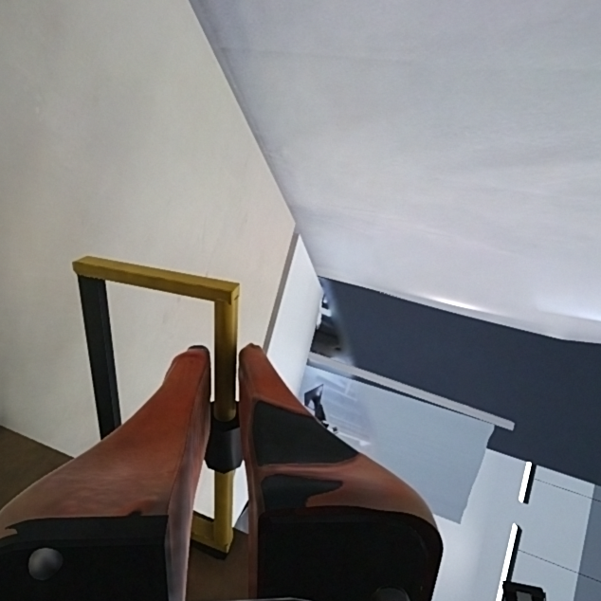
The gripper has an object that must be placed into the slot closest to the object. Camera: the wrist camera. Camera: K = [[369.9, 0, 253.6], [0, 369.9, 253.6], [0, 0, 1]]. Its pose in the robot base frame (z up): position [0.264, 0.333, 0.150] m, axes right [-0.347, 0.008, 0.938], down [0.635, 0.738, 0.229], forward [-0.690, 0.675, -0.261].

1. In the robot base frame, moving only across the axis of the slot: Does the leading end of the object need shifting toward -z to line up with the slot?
yes
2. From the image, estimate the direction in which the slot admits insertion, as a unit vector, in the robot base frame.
[0.25, 0.97, 0.00]
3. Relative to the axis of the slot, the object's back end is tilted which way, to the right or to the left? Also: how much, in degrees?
0.0°
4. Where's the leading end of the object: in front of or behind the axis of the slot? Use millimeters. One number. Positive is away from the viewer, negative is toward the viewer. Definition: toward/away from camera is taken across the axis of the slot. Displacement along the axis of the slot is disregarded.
-2
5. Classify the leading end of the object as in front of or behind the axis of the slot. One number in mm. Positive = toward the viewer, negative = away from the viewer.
2
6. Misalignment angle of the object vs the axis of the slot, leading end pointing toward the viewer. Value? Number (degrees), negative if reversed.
8.4
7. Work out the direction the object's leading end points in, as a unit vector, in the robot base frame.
[0.36, 0.93, 0.09]
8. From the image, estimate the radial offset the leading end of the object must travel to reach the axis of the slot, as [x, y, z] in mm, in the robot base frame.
[-1.3, 0.3, -1.7]
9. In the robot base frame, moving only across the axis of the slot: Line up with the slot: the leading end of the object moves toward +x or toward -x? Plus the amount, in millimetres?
-x, 1 mm
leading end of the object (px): (167, 520)
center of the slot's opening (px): (165, 520)
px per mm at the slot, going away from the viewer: 2.6
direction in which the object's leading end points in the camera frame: [-0.04, 0.93, 0.35]
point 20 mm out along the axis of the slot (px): (163, 493)
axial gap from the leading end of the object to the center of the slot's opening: 4 mm
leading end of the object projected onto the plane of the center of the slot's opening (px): (167, 525)
